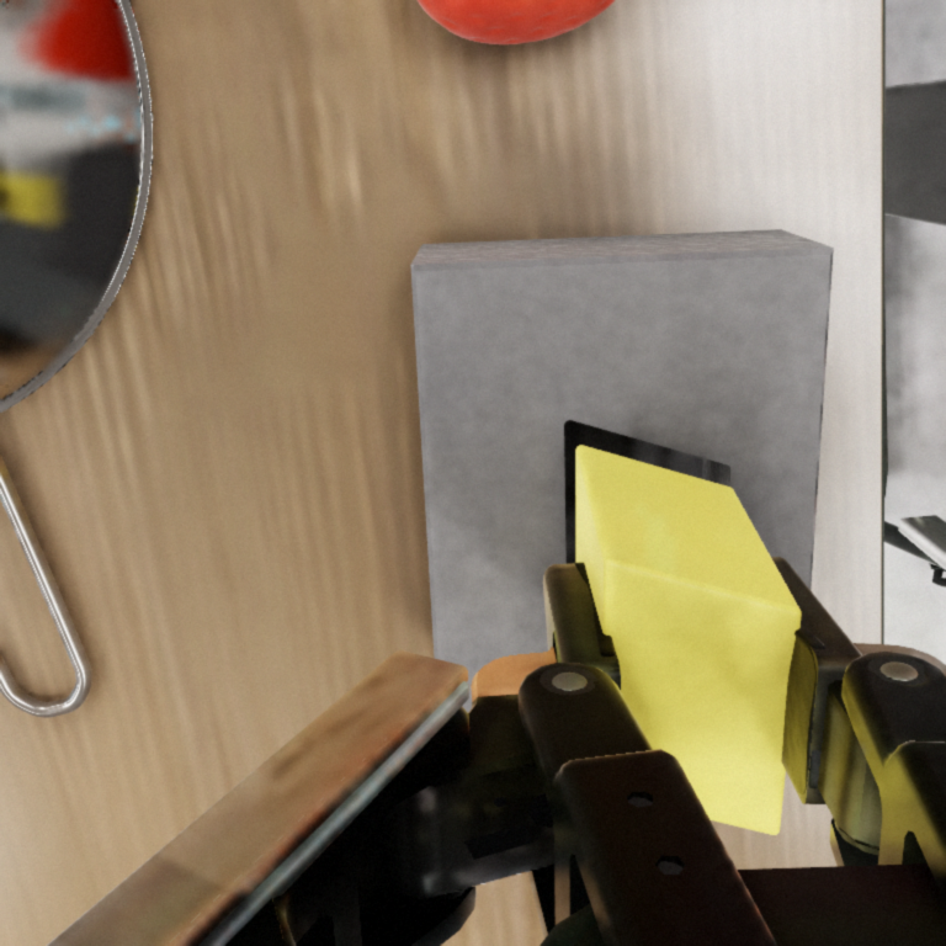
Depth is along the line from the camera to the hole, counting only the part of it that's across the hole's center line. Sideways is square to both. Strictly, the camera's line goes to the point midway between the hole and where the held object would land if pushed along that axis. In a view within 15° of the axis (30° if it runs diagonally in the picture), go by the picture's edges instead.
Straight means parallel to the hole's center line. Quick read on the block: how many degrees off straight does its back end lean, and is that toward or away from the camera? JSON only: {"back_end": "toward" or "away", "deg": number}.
{"back_end": "away", "deg": 5.4}
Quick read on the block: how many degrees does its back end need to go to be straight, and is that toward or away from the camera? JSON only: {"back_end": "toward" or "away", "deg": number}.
{"back_end": "toward", "deg": 5.4}
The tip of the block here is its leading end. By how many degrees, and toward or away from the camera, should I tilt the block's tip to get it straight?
5.4 degrees, away from the camera.
